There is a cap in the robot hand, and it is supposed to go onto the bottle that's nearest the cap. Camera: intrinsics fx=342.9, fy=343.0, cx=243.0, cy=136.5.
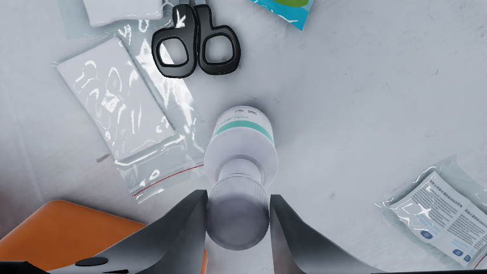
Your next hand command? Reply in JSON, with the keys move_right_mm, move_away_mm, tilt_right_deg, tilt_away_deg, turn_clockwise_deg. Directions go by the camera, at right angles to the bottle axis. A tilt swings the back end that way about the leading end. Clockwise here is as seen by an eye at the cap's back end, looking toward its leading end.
{"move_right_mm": -0.1, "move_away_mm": 2.6, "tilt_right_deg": 0, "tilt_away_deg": 4, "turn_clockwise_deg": 0}

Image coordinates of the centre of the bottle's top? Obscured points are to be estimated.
[238, 193]

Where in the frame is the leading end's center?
[238, 201]

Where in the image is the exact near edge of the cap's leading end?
[240, 173]

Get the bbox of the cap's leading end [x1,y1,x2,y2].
[208, 173, 268, 228]

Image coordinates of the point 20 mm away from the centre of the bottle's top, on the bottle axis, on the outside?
[237, 214]

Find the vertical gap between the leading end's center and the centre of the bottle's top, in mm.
12.8 mm

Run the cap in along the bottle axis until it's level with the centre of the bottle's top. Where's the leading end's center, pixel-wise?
[239, 188]

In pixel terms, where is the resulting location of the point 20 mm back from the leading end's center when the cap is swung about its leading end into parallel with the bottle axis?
[236, 225]
